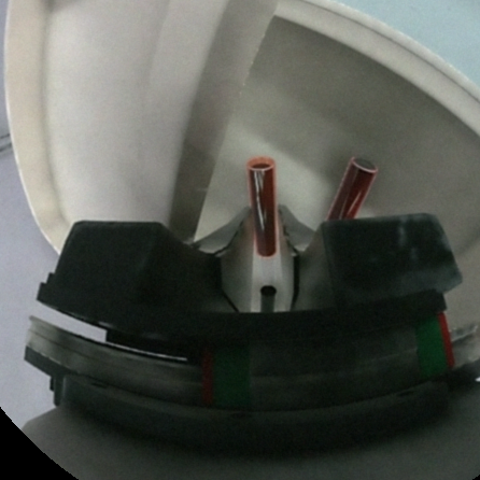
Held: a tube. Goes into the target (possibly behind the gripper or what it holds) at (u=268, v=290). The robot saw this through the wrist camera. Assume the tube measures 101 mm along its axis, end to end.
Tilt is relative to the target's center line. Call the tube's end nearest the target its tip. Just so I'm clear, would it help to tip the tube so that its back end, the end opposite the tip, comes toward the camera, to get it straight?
No
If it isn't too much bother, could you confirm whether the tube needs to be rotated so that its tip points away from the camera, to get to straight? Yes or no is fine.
No
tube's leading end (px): (269, 280)
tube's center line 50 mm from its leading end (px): (265, 235)
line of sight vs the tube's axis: 35°
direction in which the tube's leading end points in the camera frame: [0.02, 0.83, 0.56]
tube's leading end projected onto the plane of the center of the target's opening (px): (268, 293)
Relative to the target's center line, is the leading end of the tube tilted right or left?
right
